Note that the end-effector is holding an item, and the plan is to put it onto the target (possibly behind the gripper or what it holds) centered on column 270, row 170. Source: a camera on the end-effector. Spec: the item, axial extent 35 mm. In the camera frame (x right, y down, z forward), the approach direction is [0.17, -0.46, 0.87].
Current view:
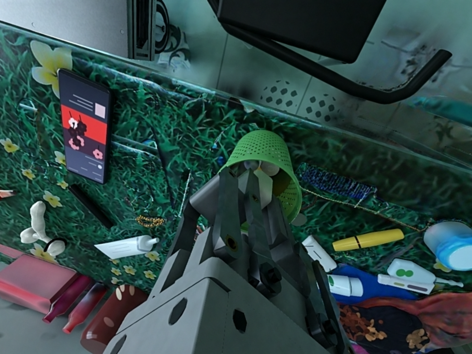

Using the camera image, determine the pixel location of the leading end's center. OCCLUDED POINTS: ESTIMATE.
x=259, y=180
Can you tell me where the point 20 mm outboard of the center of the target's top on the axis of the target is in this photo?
x=270, y=178
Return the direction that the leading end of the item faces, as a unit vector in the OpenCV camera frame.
[0.19, -0.47, 0.86]
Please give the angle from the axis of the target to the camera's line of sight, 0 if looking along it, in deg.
25°
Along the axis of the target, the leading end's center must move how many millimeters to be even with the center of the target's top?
Can't tell exactly from this far: about 20 to 44 mm. A closer look would settle it.
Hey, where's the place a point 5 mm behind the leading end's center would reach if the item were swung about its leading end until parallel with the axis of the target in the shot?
x=259, y=183
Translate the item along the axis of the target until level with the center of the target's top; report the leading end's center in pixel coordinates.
x=261, y=168
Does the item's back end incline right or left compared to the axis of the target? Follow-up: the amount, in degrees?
Unclear from this view: probably between 22° left and 7° right. I'd look again from closer, or from another side.
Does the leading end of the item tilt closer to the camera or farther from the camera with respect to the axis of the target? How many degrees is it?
Hard to tell from this view: probably between 20° closer and 9° farther. A closer look or another angle would help.
